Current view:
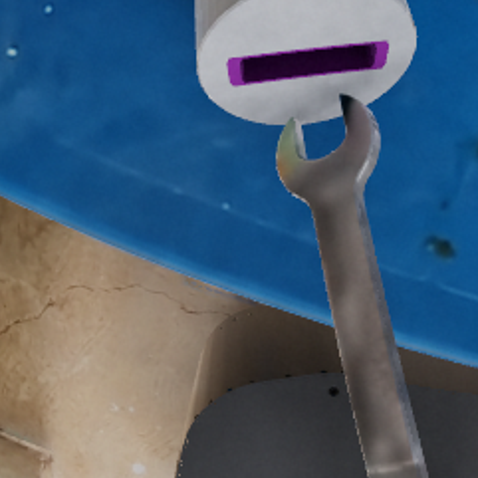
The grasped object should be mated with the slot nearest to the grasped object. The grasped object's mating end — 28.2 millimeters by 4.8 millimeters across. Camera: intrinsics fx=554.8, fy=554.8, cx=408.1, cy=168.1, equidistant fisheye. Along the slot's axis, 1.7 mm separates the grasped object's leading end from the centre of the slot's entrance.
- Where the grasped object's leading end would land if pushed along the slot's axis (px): [317, 102]
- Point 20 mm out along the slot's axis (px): [323, 133]
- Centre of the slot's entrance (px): [308, 63]
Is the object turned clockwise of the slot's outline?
No.
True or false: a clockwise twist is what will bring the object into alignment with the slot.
True
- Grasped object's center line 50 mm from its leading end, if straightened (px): [359, 293]
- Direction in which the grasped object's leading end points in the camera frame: [-0.23, -0.88, 0.43]
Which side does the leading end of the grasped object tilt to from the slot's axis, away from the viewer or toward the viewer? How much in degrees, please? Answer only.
Toward, 1°
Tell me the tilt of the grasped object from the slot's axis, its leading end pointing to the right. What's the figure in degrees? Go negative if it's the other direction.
+1
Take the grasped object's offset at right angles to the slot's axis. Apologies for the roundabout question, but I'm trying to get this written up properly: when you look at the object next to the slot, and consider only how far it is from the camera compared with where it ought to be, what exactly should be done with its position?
Move it closer to the camera
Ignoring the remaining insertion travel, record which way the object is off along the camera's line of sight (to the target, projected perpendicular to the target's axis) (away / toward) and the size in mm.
Away, 16.6 mm
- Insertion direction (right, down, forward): [-0.25, -0.86, 0.44]
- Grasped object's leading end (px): [319, 107]
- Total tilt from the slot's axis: 2°
